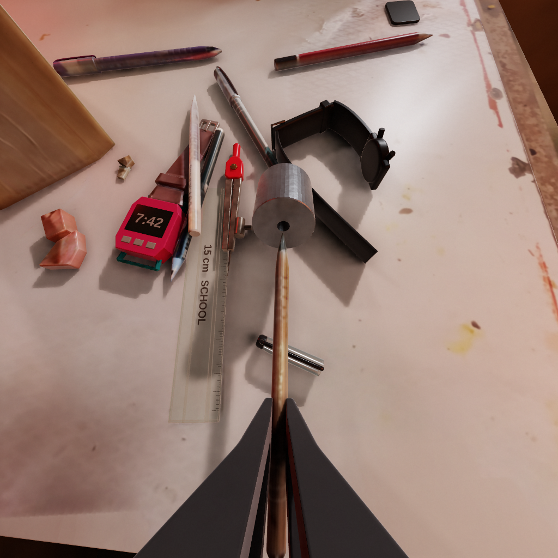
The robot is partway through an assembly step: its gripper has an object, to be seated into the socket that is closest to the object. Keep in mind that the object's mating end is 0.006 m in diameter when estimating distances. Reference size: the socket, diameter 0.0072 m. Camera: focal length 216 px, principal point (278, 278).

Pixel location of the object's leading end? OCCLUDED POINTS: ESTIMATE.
(282, 233)

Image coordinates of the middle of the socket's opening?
(283, 226)

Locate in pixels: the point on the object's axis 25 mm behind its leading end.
(281, 274)

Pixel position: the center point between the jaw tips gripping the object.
(279, 409)

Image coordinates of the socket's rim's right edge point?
(289, 226)

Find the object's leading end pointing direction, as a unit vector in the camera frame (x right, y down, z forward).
[0.03, -0.95, 0.32]

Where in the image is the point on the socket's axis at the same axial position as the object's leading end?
(283, 229)

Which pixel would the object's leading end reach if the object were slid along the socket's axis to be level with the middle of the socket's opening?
(282, 230)

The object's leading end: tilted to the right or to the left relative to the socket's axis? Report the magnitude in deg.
1° left

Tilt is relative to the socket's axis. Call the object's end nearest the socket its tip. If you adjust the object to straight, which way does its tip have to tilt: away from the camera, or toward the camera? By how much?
Away from the camera, 19 degrees

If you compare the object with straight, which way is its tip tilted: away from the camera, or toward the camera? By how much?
Toward the camera, 19 degrees

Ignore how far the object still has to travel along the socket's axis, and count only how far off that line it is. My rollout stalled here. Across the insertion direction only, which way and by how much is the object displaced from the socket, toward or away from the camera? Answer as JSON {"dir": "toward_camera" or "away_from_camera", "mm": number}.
{"dir": "away_from_camera", "mm": 2.9}

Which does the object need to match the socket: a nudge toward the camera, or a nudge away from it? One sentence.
It needs a nudge toward the camera.

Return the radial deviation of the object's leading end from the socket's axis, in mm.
2.9

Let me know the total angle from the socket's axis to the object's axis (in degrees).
19
